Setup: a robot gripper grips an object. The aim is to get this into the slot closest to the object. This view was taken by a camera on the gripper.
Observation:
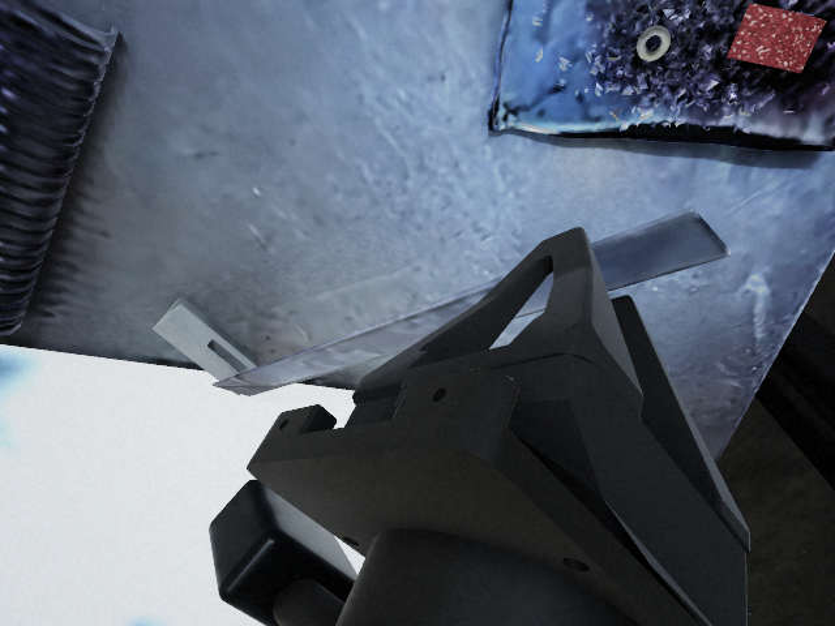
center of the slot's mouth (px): (228, 357)
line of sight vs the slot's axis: 25°
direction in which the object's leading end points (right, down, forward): [-0.68, 0.24, 0.69]
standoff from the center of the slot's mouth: 1.7 mm
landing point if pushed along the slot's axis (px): (230, 390)

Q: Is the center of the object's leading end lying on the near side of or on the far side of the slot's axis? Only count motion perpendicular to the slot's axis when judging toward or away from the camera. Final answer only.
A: near side

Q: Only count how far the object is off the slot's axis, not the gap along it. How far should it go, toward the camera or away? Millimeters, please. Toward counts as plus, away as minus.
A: -7.3 mm

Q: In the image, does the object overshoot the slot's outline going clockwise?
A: No.

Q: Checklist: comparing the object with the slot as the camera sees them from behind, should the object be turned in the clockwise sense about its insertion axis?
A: Yes

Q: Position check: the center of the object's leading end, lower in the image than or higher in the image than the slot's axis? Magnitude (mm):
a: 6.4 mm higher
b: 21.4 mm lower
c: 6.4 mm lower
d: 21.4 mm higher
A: b

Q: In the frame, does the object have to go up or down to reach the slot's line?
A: It has to go up in the frame.

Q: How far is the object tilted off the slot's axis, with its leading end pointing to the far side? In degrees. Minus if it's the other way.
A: -1
